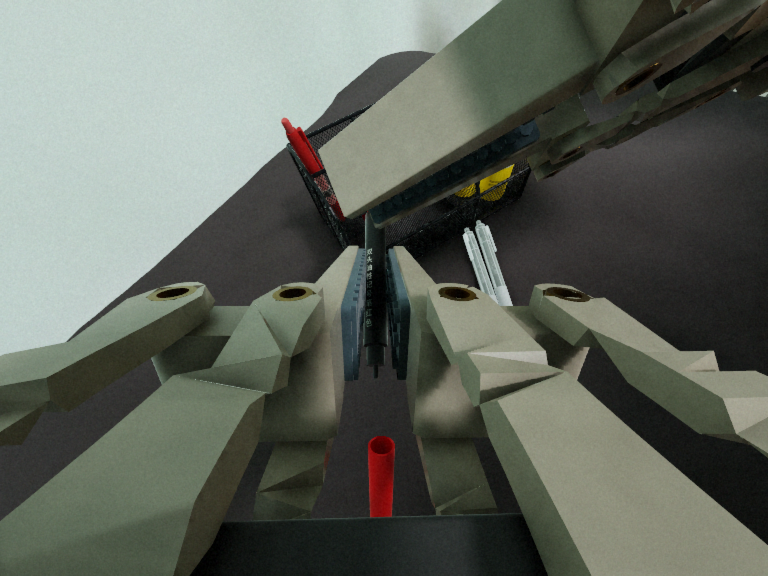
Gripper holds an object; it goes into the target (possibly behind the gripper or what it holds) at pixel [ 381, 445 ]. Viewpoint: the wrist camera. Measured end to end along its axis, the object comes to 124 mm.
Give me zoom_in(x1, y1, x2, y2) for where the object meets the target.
zoom_in(240, 260, 450, 470)
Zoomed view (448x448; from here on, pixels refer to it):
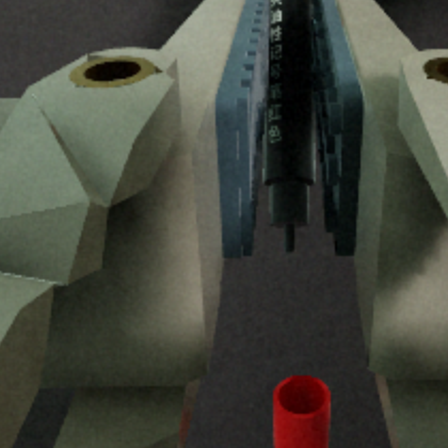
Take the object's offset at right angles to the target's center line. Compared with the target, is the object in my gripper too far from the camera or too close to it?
It's too far from the camera.
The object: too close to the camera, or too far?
Too far
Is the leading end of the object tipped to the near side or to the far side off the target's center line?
near side
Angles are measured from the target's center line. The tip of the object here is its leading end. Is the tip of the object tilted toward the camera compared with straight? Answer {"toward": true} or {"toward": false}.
{"toward": true}
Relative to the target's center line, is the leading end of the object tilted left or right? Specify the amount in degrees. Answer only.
right, 1°
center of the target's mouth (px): [301, 395]
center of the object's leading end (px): [289, 253]
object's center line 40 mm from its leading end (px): [289, 41]
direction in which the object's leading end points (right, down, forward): [0.02, 0.89, -0.46]
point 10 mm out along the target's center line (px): [302, 339]
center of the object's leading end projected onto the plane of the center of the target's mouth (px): [288, 387]
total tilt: 33°
